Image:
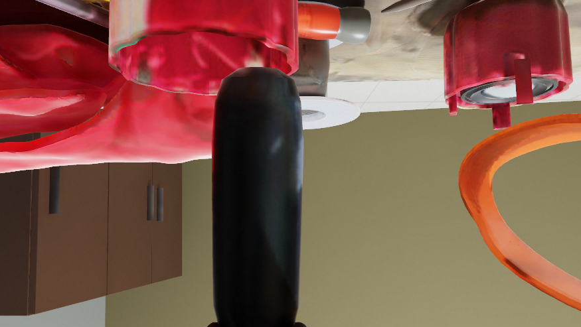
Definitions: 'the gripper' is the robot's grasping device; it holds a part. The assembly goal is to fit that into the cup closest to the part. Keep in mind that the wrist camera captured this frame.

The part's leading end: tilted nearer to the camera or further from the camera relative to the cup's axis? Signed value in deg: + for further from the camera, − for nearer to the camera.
-12
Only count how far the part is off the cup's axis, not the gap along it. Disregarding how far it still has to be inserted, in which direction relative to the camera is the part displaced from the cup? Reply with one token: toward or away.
toward
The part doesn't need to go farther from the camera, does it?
Yes, it does.
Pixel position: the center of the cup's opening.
(206, 68)
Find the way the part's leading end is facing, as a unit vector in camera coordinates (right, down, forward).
[0.01, -0.99, -0.12]
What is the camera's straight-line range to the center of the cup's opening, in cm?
13.3 cm
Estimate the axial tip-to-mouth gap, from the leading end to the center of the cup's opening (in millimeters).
9
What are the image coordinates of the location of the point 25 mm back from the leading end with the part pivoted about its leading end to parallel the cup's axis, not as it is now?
(260, 181)
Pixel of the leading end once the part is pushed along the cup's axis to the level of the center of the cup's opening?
(257, 31)
